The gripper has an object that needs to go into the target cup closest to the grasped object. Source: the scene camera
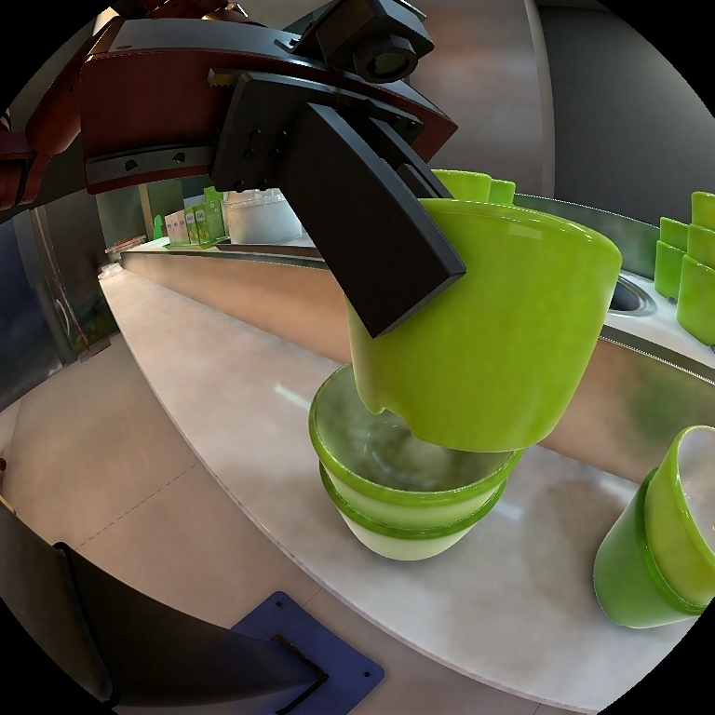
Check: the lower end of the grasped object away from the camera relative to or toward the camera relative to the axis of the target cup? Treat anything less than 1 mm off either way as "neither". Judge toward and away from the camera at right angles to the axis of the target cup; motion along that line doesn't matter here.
toward
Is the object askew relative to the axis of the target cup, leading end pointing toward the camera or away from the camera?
toward
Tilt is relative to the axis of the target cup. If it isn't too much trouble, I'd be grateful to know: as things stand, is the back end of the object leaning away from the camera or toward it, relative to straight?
Away
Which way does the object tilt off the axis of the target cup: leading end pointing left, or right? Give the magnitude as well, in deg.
2° left
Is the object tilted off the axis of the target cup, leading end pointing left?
yes
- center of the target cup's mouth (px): (420, 401)
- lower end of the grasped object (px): (458, 391)
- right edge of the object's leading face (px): (552, 405)
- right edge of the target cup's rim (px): (521, 412)
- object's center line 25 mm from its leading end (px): (468, 337)
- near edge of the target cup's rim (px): (399, 490)
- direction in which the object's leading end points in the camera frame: [-0.05, 0.94, 0.34]
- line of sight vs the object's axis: 66°
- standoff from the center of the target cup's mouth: 13.7 mm
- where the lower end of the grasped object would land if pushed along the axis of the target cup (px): (454, 413)
